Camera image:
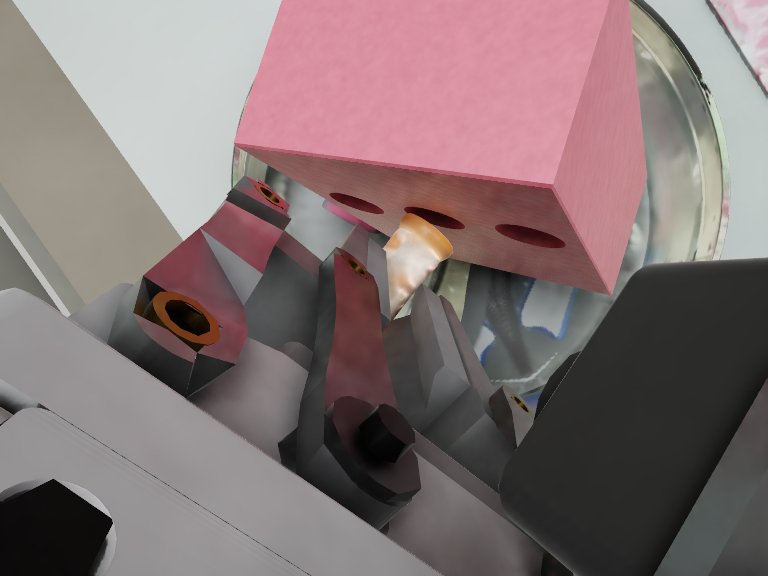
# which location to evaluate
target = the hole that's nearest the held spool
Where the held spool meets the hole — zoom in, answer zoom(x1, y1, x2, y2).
zoom(390, 180, 530, 320)
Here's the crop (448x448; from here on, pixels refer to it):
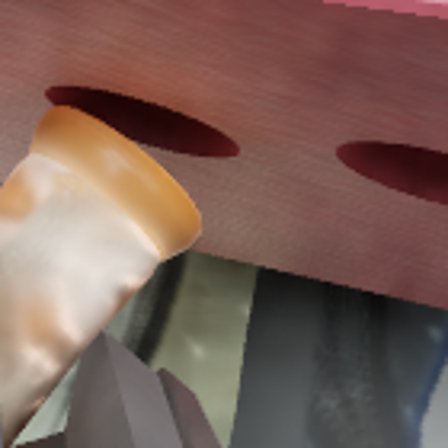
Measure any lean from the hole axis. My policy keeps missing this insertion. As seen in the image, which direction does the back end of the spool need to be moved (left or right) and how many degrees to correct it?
Right, 21.2 degrees
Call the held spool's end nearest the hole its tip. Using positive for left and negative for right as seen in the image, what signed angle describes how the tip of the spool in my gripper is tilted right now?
-21.2°
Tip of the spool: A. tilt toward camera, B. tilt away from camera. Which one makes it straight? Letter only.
A
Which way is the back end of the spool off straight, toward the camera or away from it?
Toward the camera, by 3.7°.
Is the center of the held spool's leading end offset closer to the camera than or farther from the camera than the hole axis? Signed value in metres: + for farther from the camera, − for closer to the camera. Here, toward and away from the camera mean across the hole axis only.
0.000
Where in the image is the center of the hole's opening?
(141, 123)
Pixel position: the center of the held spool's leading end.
(128, 166)
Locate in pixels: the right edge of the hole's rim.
(239, 153)
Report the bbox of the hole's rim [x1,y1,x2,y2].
[44, 85, 239, 158]
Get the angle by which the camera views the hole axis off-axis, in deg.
78.2°
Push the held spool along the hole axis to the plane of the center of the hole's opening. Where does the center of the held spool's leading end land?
(142, 123)
